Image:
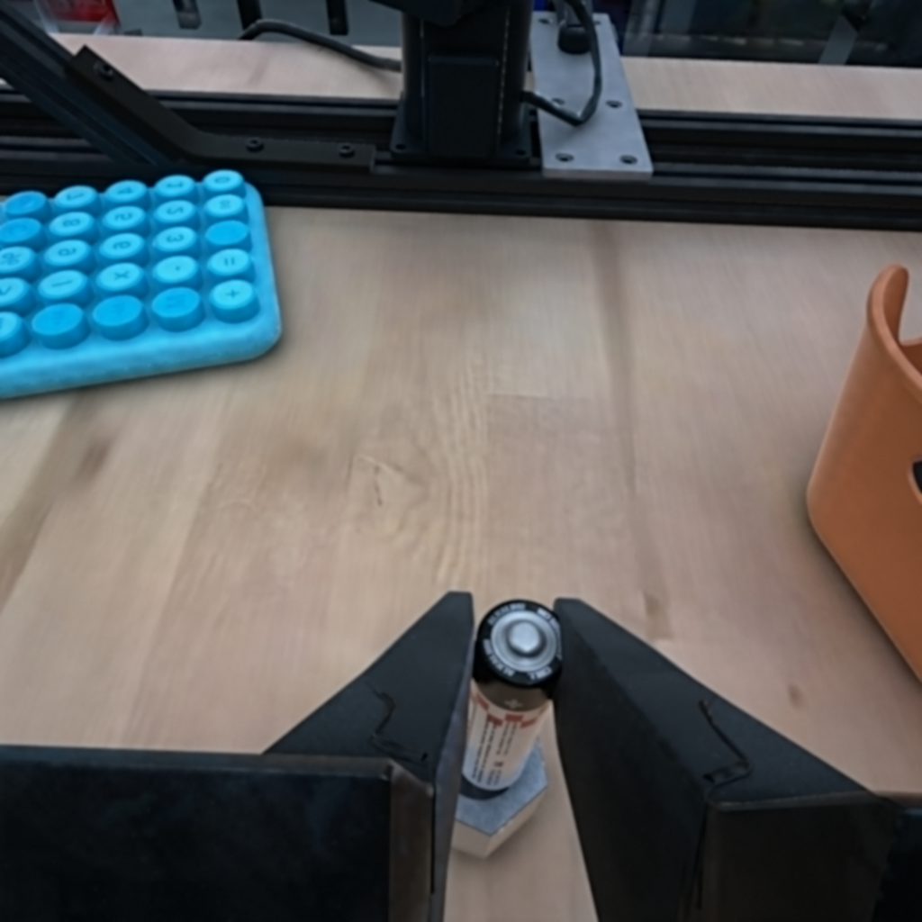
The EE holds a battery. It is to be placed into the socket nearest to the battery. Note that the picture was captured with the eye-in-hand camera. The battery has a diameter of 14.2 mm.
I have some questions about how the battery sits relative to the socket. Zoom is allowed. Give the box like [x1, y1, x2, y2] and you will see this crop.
[340, 620, 610, 890]
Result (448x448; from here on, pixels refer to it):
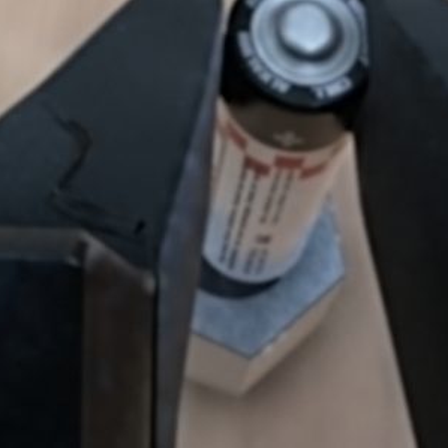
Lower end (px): (250, 220)
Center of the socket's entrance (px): (232, 225)
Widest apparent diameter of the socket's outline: 144 px
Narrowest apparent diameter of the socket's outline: 134 px
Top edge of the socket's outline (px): (231, 155)
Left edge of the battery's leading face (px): (192, 219)
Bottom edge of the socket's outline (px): (233, 299)
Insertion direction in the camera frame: [-0.03, 0.61, 0.79]
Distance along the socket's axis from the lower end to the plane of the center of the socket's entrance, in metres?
Unclear when looking along the axis: about 0.0000 to 0.0090 m. A side view would settle it.
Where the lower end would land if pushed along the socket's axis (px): (248, 231)
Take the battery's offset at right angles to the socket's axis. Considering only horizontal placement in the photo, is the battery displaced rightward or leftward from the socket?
It's displaced rightward.
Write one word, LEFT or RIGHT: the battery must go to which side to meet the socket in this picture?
LEFT
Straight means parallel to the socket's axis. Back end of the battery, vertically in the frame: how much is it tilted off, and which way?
4°, up
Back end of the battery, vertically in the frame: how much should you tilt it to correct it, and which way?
4°, down
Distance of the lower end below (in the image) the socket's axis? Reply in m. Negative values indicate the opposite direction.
0.0007
